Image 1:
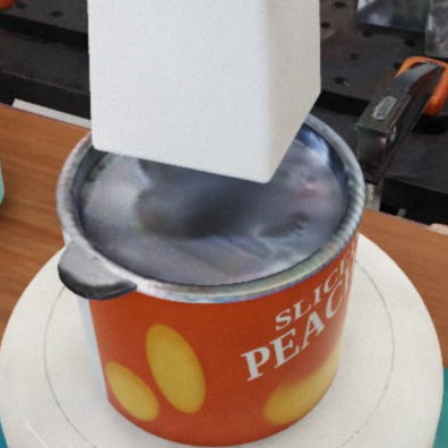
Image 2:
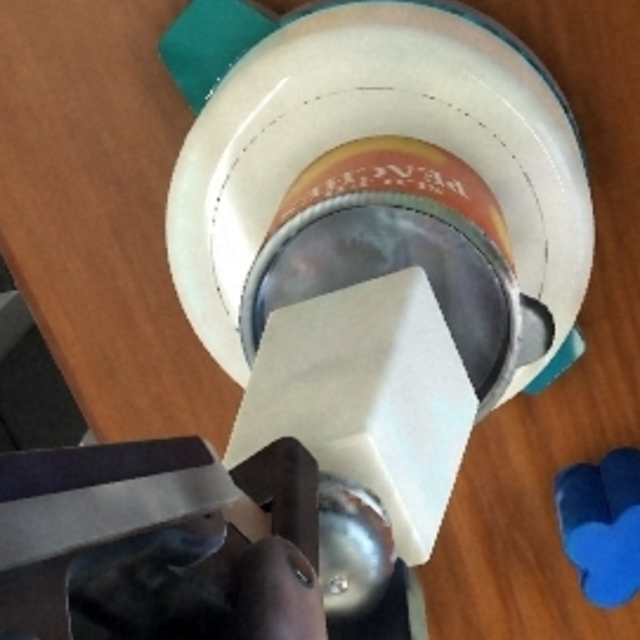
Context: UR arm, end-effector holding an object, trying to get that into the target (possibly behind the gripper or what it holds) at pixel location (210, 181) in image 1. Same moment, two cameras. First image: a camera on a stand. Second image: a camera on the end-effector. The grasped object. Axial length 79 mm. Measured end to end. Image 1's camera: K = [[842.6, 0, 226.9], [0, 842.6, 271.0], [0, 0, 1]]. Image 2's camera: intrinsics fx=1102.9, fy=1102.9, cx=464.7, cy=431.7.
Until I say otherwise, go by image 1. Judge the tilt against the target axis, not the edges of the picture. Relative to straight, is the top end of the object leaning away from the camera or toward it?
It leans 7 degrees away from the camera.
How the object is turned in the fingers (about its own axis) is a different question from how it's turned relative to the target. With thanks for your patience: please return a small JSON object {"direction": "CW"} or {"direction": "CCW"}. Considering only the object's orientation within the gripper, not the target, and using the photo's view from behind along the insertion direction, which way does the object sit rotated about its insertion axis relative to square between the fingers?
{"direction": "CW"}
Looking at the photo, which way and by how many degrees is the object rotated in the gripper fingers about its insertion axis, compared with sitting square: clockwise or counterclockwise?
clockwise, 14°
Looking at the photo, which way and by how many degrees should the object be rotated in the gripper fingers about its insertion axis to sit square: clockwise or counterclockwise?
counterclockwise, 14°
